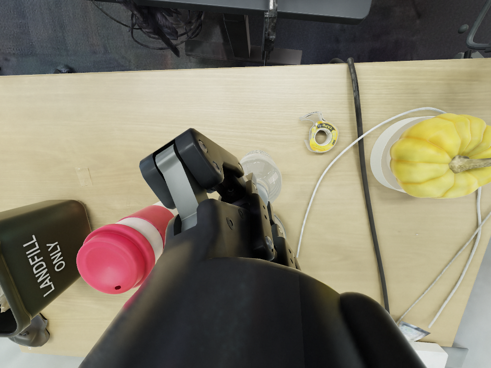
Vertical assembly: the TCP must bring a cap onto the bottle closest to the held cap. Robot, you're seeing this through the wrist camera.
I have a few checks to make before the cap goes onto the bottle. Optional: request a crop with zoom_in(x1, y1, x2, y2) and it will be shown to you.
zoom_in(200, 150, 300, 250)
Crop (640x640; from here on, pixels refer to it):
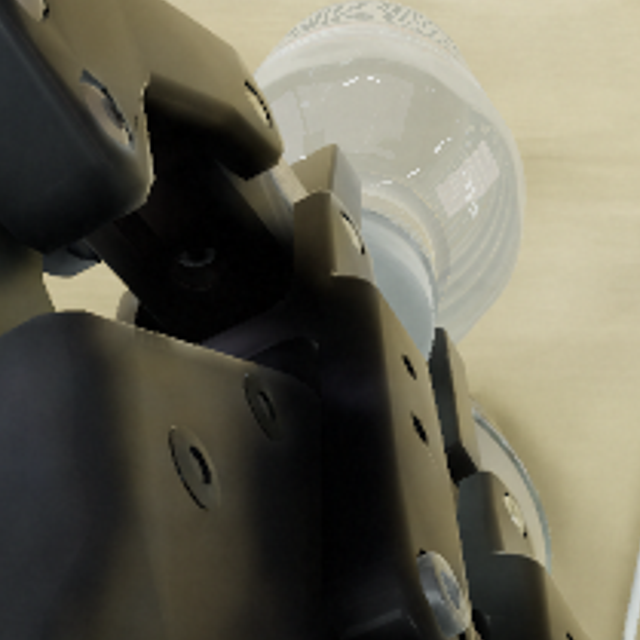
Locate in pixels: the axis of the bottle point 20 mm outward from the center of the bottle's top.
[351, 310]
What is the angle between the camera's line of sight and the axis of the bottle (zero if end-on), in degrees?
16.6
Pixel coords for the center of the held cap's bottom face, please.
[336, 299]
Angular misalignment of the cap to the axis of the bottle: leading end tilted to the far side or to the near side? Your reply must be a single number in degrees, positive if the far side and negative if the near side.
-4.4
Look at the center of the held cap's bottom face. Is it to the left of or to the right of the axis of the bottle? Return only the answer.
left
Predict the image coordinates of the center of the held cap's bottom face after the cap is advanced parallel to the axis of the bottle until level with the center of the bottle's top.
[340, 269]
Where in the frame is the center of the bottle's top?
[354, 270]
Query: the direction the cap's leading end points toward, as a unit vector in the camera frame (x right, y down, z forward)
[0.06, -0.32, 0.95]
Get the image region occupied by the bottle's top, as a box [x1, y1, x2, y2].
[274, 193, 434, 346]
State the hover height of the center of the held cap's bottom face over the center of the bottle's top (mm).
15.1
